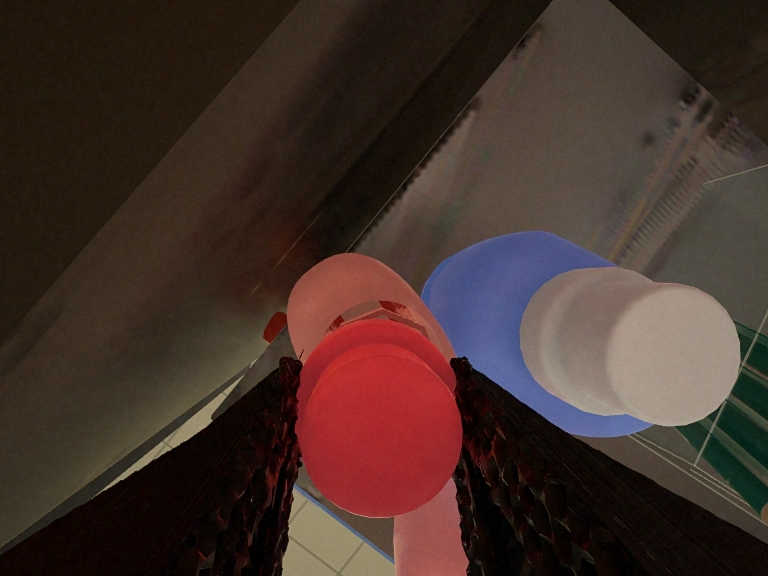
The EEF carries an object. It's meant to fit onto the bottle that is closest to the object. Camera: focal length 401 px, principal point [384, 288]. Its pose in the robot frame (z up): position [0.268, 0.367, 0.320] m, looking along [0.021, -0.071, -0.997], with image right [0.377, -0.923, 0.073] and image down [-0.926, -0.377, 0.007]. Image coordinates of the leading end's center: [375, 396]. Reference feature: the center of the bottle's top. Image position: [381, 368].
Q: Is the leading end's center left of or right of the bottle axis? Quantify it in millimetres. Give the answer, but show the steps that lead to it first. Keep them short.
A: Leading end at [375, 396], bottle at [381, 368]
Gap along the axis ≈ 8.2 mm
Pushed straight on, it lands at [373, 387]
Its miss has a component of 8.0 px left
Scale that way ≈ 3.91 px/mm
Offset = 8.0 / 3.91 = 2.0 mm
Answer: Left, 2.0 mm
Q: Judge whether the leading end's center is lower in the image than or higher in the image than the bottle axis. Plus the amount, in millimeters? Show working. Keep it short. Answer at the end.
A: Leading end at [375, 396], bottle at [381, 368]
Gap along the axis ≈ 8.2 mm
Pushed straight on, it lands at [373, 387]
Its miss has a component of 18.2 px down in the image
Scale that way ≈ 3.91 px/mm
Offset = 18.2 / 3.91 = 4.7 mm
Answer: Lower, 4.7 mm
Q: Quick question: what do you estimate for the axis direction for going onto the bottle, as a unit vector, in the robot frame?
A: [0.00, 0.00, -1.00]
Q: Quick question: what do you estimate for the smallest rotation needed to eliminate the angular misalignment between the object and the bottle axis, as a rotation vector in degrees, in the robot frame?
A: [1, -1, 0]
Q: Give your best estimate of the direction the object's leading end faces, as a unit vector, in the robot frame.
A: [-0.01, -0.01, -1.00]
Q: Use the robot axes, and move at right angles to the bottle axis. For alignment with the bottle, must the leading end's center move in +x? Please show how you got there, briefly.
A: Move right ≈ 2.1 mm, along [0.38, -0.93, 0.00]
Move down in the image ≈ -4.7 mm, along [-0.93, -0.38, 0.00]
x: 2.1 × 0.38 + -4.7 × -0.93 = 5.2 mm
Answer: Yes
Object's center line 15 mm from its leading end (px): [378, 416]
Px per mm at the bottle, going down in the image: 3.9
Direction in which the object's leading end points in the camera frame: [-0.07, 0.01, 1.00]
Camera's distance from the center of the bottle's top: 10.5 cm
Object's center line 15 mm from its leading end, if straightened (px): [379, 417]
